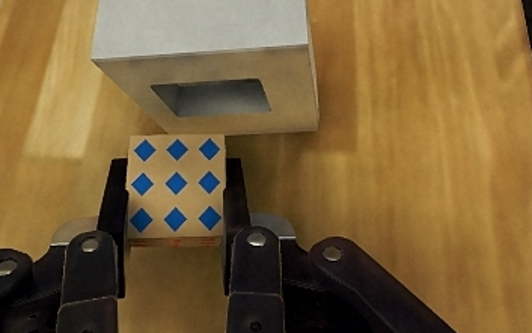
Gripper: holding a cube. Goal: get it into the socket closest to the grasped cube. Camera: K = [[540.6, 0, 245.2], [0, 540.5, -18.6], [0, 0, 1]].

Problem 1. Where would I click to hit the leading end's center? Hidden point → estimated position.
x=178, y=143
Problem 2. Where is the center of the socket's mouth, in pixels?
x=214, y=99
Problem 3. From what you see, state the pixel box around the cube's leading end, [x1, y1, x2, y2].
[130, 131, 225, 154]
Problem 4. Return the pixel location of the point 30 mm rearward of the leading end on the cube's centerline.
x=173, y=241
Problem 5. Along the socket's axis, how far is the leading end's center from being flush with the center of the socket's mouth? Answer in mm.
10 mm
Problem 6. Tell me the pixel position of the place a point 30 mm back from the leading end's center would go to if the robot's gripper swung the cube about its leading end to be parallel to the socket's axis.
x=173, y=241
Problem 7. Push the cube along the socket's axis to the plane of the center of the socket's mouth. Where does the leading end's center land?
x=180, y=113
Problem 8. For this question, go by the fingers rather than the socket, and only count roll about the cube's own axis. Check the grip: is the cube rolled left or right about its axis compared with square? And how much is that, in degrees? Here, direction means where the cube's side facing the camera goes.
0°
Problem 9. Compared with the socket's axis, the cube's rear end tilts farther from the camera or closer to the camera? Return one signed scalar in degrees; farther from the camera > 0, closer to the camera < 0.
0
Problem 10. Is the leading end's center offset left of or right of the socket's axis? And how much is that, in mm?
Left, 11 mm
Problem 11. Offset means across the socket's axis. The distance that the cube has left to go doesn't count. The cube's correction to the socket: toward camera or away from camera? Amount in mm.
Toward camera, 16 mm.
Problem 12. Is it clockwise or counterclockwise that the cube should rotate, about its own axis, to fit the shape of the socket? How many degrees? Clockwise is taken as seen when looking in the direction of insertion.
Counterclockwise, 14°
